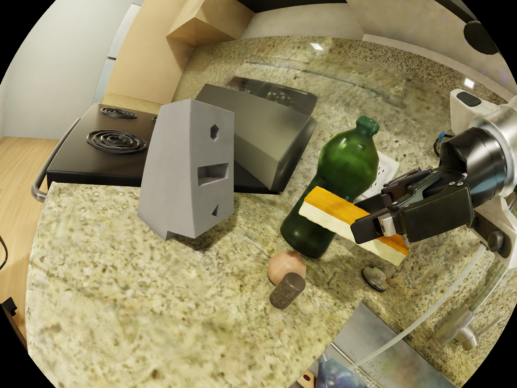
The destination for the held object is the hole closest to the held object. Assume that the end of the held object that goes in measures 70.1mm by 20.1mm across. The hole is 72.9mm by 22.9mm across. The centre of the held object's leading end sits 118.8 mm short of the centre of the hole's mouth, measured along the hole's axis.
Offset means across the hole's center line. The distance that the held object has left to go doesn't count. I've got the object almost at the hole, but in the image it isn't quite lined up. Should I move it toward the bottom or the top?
top
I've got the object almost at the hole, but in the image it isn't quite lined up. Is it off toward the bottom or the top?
bottom
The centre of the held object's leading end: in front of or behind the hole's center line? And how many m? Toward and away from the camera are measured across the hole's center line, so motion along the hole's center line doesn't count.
Hard to tell from this view: probably between 0.0090 m in front and 0.0020 m behind. A closer look or another angle would help.
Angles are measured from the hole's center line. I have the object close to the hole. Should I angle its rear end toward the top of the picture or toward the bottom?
Top
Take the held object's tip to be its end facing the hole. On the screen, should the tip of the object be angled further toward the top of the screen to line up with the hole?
No
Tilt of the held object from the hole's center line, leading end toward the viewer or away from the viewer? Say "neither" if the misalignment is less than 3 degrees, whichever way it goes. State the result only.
neither
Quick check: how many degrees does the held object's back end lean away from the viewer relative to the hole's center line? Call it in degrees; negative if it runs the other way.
-2
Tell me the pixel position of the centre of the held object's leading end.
(308, 197)
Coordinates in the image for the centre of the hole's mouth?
(215, 173)
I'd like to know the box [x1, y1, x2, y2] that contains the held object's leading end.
[297, 185, 316, 211]
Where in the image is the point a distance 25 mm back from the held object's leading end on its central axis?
(328, 207)
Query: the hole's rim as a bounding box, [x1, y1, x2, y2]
[197, 162, 228, 187]
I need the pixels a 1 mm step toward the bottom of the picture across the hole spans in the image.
0.8
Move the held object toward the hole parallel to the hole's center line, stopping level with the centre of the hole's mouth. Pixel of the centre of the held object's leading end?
(212, 187)
